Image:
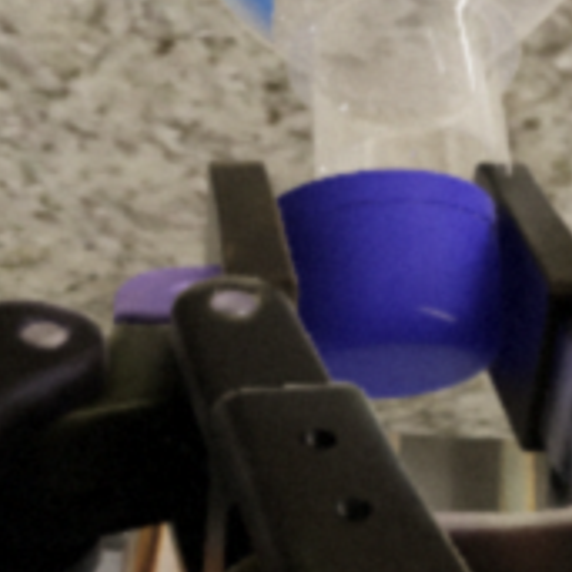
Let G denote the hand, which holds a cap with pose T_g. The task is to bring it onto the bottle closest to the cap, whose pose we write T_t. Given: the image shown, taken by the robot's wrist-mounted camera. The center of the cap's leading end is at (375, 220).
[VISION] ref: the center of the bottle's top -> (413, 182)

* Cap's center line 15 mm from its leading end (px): (382, 334)
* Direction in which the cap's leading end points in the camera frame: [0.03, -0.84, 0.54]
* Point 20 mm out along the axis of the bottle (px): (423, 317)
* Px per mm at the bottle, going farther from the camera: 4.7
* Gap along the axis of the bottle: 5.4 mm
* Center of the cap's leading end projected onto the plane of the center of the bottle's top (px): (373, 185)
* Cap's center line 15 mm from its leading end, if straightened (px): (380, 323)
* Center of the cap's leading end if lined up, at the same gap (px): (416, 217)
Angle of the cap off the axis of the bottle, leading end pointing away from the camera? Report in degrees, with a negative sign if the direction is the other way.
-12
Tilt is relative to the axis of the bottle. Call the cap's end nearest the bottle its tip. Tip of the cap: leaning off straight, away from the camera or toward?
Toward
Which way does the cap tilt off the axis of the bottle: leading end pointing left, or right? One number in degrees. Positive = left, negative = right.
1
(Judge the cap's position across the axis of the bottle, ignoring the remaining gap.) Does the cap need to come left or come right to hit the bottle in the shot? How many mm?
Right, 5.1 mm
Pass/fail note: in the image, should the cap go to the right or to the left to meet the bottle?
To the right
